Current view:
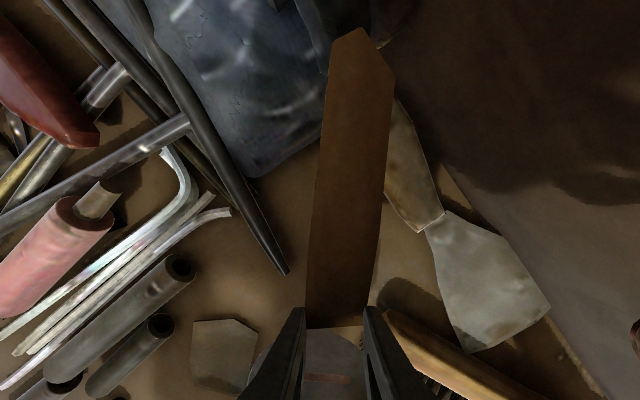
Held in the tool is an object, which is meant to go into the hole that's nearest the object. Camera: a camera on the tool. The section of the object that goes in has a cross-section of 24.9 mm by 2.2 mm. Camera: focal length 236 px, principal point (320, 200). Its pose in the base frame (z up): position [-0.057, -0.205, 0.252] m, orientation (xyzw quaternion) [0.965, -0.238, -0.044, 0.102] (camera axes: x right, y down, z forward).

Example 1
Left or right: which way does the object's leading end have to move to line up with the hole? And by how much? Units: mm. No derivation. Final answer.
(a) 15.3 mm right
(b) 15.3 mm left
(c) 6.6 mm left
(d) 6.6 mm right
c
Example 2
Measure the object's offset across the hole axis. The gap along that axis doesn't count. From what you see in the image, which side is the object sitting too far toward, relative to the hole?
The right
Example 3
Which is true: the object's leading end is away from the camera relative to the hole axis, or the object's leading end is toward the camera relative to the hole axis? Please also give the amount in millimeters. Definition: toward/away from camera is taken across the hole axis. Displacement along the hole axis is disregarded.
Away, 1.9 mm
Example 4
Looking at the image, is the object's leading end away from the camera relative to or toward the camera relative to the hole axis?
Away
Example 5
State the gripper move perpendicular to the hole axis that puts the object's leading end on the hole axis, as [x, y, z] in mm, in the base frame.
[-5.7, 3.5, 1.6]
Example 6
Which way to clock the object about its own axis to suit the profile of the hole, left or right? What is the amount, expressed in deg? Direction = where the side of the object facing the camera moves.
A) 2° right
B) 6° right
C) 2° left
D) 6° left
D
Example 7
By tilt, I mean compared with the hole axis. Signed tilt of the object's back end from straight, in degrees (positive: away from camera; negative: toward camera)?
-15°
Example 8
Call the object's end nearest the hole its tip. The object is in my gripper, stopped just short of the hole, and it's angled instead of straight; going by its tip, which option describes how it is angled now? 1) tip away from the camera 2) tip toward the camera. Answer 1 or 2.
1
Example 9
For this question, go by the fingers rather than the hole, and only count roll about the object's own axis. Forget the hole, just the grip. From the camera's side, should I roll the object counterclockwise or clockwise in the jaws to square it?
clockwise
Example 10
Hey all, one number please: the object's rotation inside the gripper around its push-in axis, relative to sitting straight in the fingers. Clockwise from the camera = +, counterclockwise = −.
-6°
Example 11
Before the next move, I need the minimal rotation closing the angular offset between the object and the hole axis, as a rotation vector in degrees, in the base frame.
[-13, 8, -1]
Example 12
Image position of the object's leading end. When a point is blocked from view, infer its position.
(333, 327)
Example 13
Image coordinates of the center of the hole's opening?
(313, 377)
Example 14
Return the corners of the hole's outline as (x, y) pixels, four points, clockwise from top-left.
(284, 371), (343, 375), (344, 383), (283, 378)
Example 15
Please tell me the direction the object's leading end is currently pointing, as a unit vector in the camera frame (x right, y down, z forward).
[-0.04, 0.88, 0.47]
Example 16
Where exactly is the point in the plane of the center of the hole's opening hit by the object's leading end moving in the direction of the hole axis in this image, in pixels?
(329, 375)
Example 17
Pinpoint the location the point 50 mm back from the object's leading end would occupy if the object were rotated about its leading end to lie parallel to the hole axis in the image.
(343, 210)
